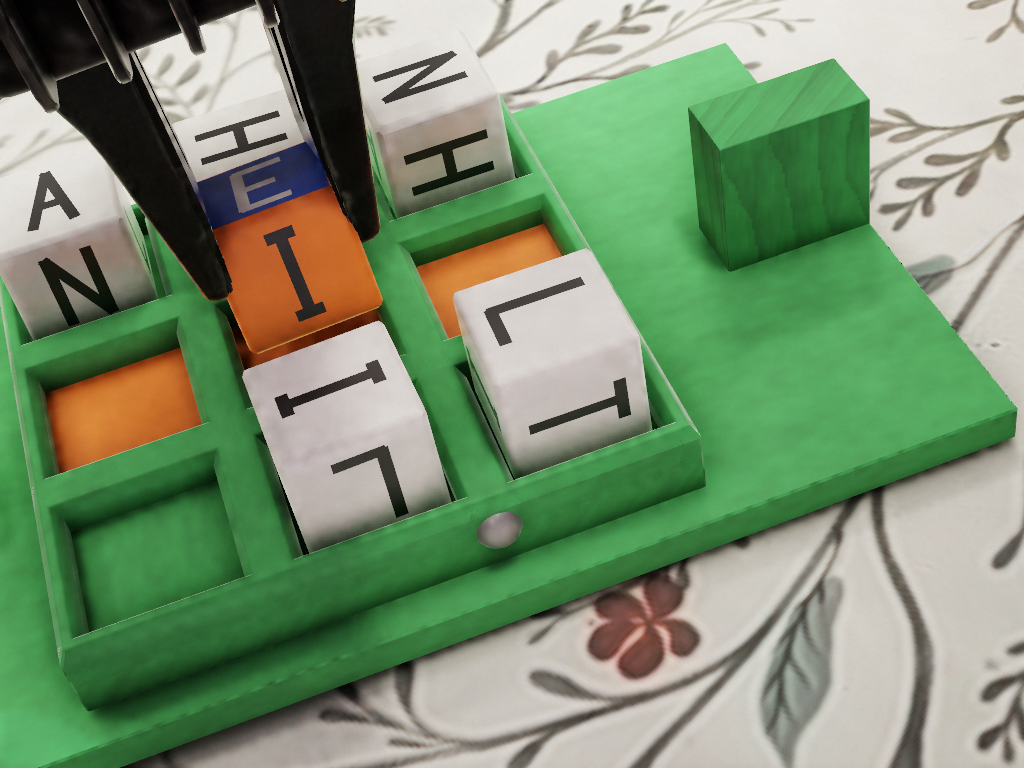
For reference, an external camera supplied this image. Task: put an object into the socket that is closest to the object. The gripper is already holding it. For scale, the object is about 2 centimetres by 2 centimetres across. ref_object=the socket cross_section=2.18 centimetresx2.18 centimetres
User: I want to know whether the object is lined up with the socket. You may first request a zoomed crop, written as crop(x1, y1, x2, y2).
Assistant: crop(170, 130, 530, 490)
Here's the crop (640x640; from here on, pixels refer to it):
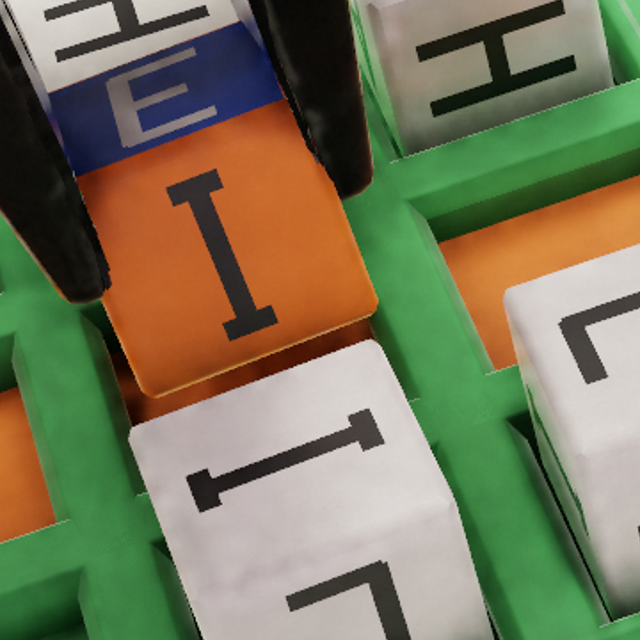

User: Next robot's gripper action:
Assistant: Tilt the object's upper end 3 deg right and 14 deg closer to the camera, pivoting on its lower end. Move the object 2 mm left. Then slide it straight in.

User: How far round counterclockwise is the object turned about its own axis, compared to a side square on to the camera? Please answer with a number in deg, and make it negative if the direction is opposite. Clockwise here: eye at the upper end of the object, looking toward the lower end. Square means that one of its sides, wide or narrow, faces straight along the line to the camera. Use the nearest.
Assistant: -2

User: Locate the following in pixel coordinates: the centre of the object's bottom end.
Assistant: (248, 307)

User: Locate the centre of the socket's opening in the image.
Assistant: (244, 352)

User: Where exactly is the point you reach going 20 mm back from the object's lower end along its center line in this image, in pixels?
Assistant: (161, 96)

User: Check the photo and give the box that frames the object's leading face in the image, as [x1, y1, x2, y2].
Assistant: [121, 213, 384, 407]

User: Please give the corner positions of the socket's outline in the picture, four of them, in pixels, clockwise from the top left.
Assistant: (81, 310), (342, 222), (416, 395), (137, 492)

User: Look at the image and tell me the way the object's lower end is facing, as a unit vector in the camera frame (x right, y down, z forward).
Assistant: [0.28, 0.80, 0.53]

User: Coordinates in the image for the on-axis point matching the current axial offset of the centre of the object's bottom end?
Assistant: (231, 315)

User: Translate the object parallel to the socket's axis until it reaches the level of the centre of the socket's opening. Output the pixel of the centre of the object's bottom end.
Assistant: (261, 344)

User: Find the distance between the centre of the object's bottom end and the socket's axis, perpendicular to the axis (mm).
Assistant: 2 mm
